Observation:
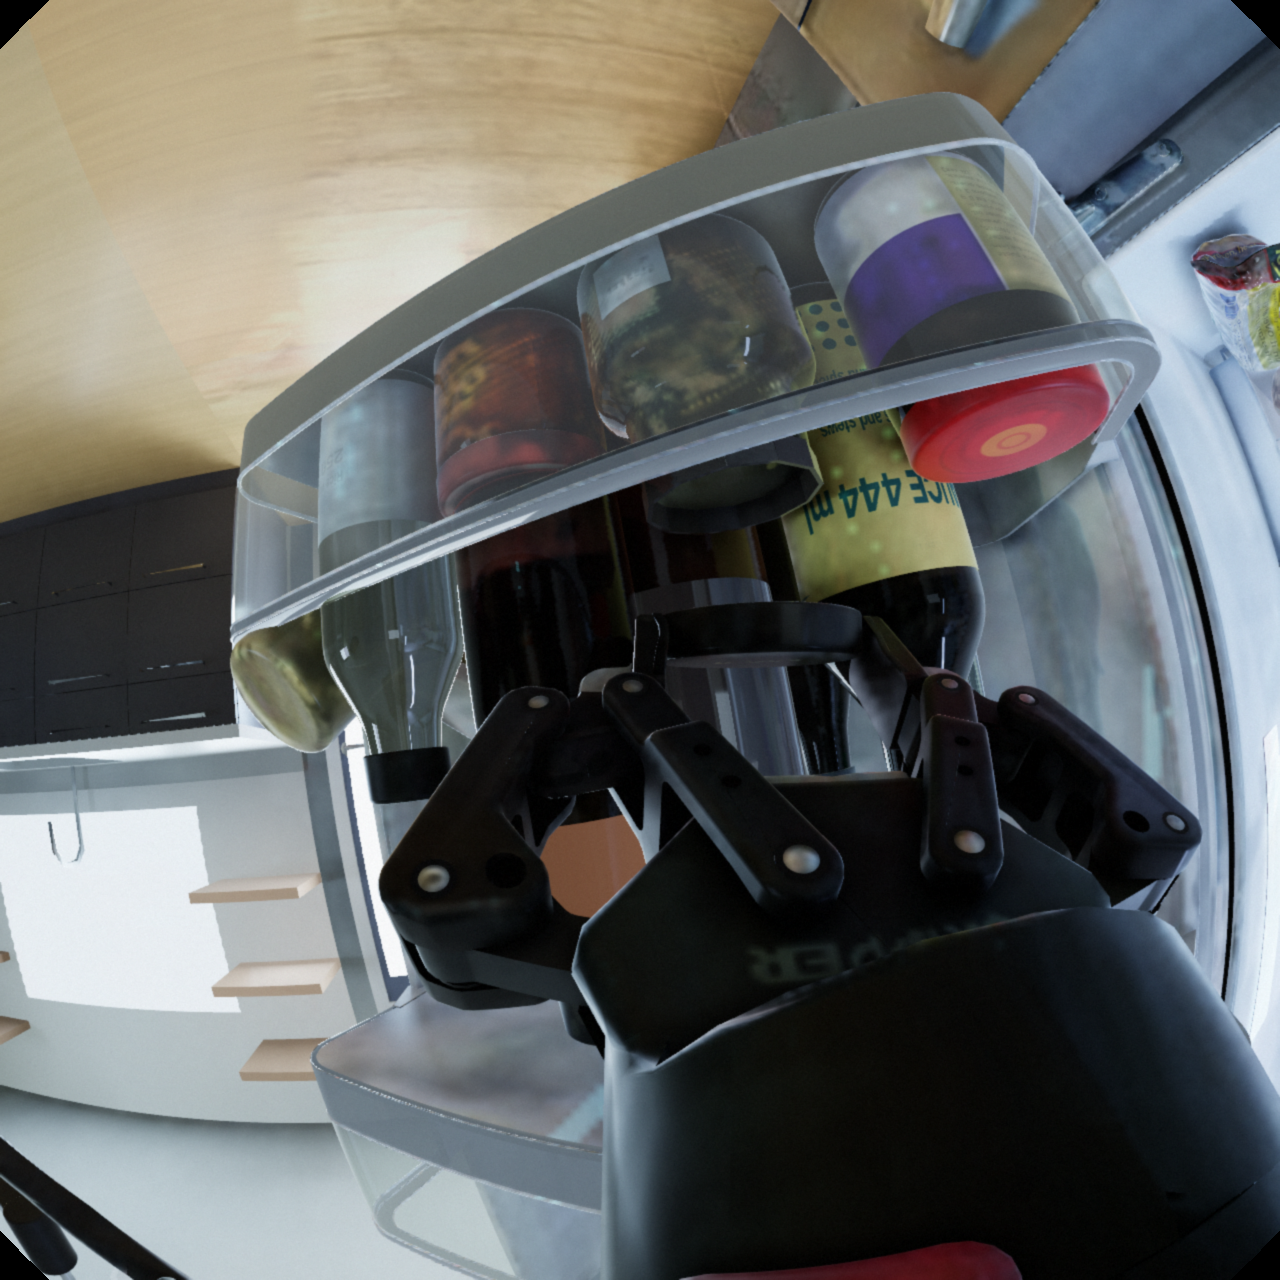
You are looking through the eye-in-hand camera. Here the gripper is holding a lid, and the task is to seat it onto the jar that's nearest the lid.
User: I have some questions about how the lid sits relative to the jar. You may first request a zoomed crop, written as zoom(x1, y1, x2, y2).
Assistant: zoom(590, 340, 920, 670)
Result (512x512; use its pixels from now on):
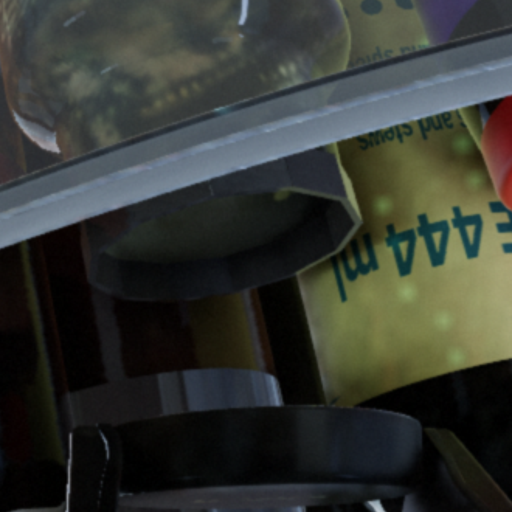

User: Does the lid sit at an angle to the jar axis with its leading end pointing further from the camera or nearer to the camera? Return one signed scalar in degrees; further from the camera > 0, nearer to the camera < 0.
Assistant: -1

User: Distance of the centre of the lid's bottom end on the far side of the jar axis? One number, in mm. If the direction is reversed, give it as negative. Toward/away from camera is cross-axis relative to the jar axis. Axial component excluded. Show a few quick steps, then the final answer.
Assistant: Leading end at (260,433), jar at (225,252)
Gap along the axis ≈ 33.5 mm
Pushed straight on, it lands at (225,262)
Its miss has a component of 9.9 px further from the camera
Scale that way ≈ 1.83 px/mm
Offset = 9.9 / 1.83 = 5.4 mm
So: +5.4
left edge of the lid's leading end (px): (102,439)
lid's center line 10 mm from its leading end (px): (262,487)
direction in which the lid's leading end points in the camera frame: [-0.01, -0.99, 0.11]
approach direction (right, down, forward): [-0.16, -0.97, 0.16]
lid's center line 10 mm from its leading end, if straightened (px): (270,486)
